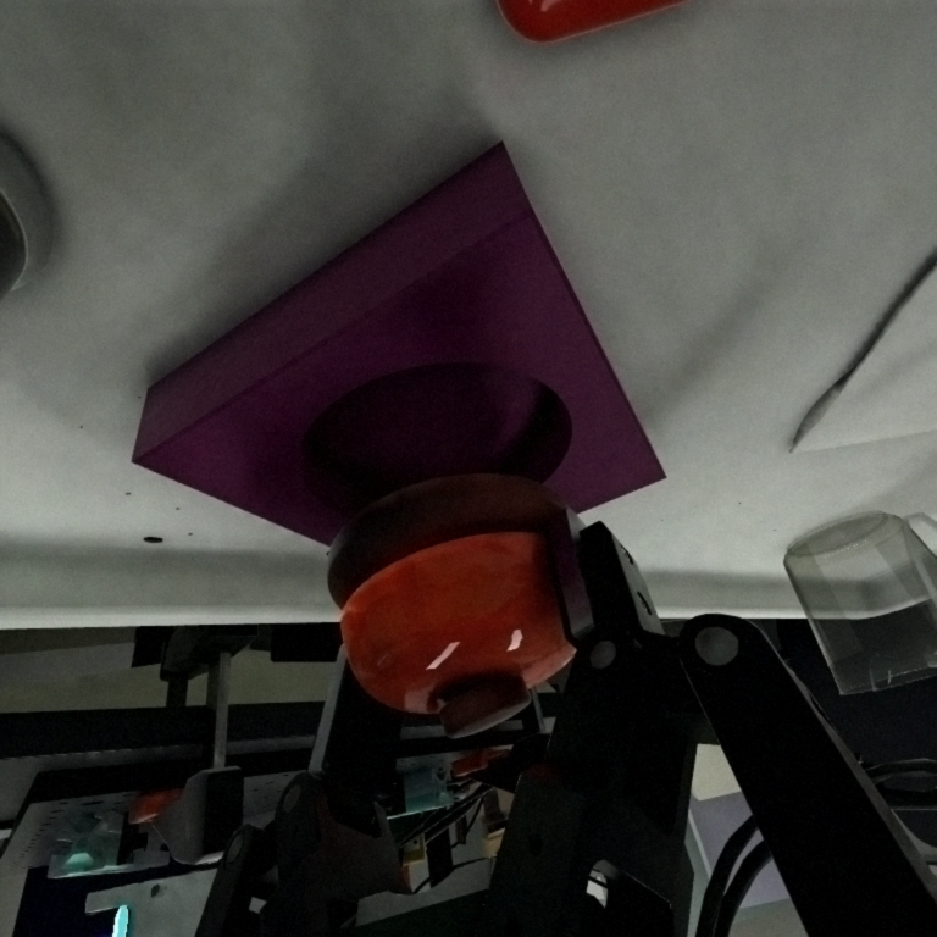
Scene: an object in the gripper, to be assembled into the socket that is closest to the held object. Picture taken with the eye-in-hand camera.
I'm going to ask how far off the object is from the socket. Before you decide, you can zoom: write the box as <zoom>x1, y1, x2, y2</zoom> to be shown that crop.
<zoom>180, 180, 730, 730</zoom>
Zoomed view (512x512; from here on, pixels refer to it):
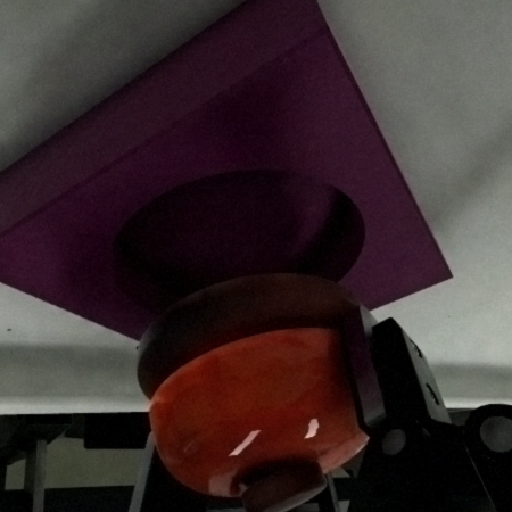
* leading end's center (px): [255, 349]
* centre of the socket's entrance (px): [242, 262]
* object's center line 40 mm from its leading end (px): [282, 479]
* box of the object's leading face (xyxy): [137, 272, 366, 404]
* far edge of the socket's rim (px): [252, 320]
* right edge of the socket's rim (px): [364, 241]
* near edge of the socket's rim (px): [226, 172]
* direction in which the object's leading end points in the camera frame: [-0.19, -0.74, 0.65]
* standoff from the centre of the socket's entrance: 19 mm
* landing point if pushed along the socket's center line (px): [246, 296]
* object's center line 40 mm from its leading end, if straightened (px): [279, 485]
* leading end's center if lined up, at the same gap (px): [252, 318]

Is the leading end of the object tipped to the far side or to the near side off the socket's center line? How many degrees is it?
far side, 7 degrees

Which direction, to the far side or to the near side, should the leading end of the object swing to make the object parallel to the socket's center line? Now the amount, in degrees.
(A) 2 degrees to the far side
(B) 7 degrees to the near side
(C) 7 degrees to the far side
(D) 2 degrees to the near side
B

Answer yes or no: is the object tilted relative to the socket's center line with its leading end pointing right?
no

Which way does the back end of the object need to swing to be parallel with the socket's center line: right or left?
left

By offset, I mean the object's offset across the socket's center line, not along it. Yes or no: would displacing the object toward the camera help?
Yes

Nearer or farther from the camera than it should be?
farther
